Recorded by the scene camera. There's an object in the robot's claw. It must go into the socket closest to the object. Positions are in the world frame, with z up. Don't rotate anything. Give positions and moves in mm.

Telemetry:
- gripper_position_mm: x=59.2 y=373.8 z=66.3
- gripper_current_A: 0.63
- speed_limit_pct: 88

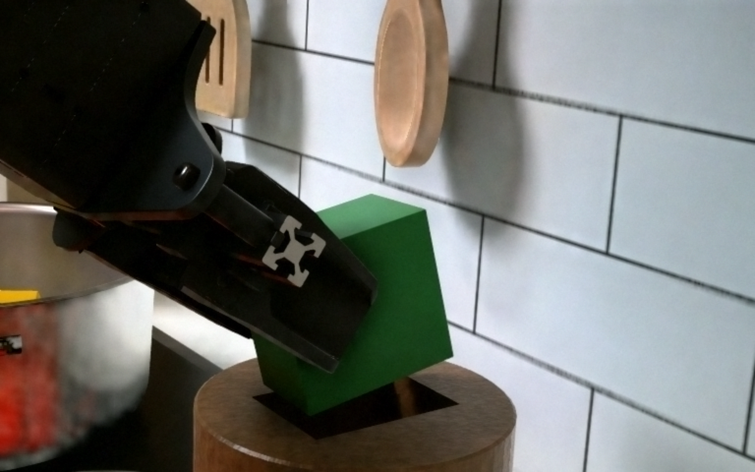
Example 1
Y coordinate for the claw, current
373.8 mm

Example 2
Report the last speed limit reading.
88%
